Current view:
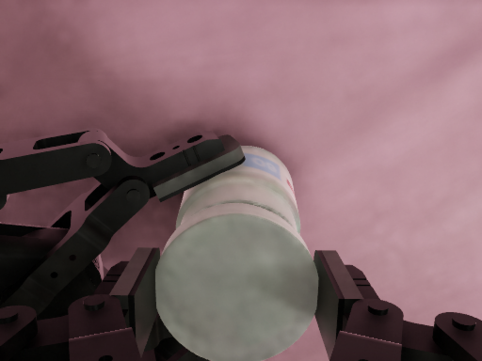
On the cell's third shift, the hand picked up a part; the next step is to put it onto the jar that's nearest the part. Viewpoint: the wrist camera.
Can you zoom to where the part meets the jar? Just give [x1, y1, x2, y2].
[140, 121, 380, 361]
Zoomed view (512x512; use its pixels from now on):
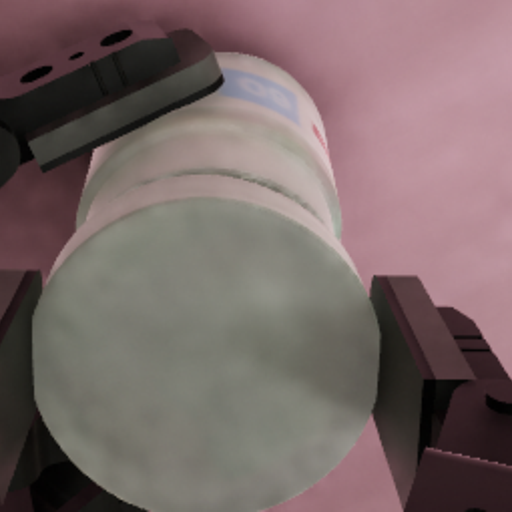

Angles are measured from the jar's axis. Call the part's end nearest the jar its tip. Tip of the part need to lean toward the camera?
Yes

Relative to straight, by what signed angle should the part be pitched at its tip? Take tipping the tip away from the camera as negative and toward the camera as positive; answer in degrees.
+13°

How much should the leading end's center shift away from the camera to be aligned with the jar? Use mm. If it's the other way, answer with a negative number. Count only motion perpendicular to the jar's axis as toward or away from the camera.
-3.6

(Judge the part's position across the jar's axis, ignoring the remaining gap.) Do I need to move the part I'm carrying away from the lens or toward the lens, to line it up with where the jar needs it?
I need to move it toward the lens.
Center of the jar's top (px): [205, 281]
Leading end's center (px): [204, 328]
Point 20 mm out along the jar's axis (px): [203, 359]
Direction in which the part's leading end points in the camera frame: [0.01, -0.24, 0.97]
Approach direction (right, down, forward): [0.01, -0.46, 0.89]
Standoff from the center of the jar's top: 8.3 mm
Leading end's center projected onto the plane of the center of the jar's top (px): [205, 298]
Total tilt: 13°
